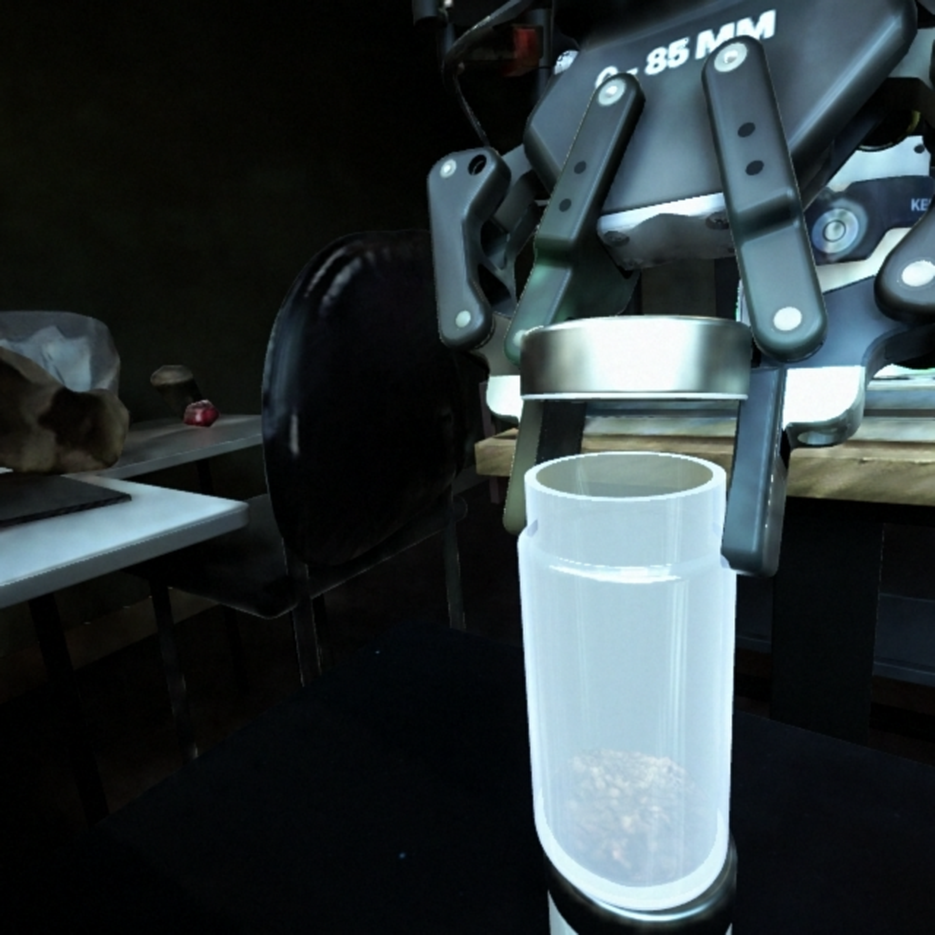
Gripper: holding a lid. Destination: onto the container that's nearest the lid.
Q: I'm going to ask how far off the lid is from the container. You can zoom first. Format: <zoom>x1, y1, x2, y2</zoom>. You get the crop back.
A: <zoom>490, 270, 820, 600</zoom>
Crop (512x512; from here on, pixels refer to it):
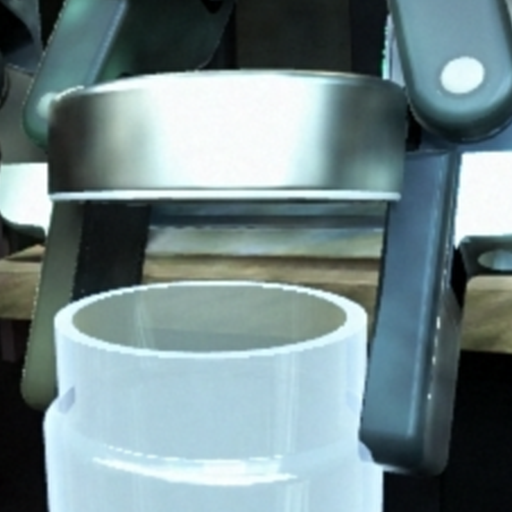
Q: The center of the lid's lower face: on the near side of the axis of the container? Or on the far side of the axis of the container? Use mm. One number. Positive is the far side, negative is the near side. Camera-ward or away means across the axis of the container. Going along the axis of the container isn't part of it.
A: 6.1
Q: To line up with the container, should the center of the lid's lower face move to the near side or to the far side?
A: near side
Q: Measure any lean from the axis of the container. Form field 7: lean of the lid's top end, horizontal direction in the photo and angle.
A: Right, 3°
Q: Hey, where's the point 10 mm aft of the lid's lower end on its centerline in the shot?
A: x=218, y=124
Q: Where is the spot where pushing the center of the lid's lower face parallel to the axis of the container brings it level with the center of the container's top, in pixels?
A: x=217, y=301
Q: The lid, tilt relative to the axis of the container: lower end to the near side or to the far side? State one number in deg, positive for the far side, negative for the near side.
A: -9
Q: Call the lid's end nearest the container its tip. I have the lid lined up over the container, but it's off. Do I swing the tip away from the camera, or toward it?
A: Away from the camera.
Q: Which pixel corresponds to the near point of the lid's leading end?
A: x=218, y=197
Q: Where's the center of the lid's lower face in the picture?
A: x=215, y=201
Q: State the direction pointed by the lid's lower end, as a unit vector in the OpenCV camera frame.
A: [0.00, 1.00, 0.09]
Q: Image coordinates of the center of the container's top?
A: x=204, y=312
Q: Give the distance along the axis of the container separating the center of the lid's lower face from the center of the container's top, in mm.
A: 13.4
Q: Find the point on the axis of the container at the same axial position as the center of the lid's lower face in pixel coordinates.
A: x=202, y=208
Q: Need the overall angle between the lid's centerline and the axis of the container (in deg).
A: 9
